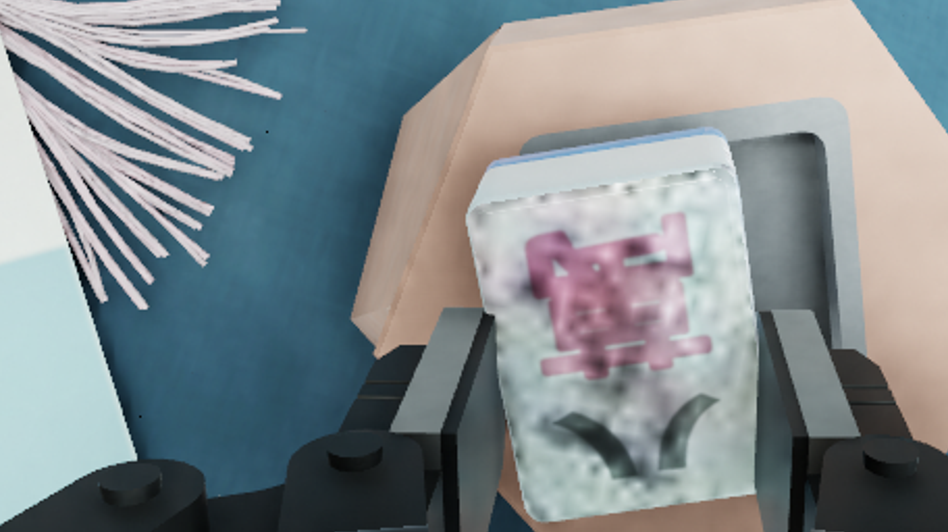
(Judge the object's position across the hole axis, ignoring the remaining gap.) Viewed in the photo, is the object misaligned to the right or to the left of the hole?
Left

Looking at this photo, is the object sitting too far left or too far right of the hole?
It's sitting too far left.

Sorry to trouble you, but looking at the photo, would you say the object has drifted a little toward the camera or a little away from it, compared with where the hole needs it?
toward

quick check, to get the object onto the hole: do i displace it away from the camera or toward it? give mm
away from the camera, 5.4 mm

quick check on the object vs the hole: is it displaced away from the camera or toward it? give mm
toward the camera, 5.4 mm

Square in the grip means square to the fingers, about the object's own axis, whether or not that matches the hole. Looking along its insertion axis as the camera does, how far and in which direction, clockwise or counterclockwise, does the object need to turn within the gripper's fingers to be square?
It needs to turn 9° clockwise in the fingers.
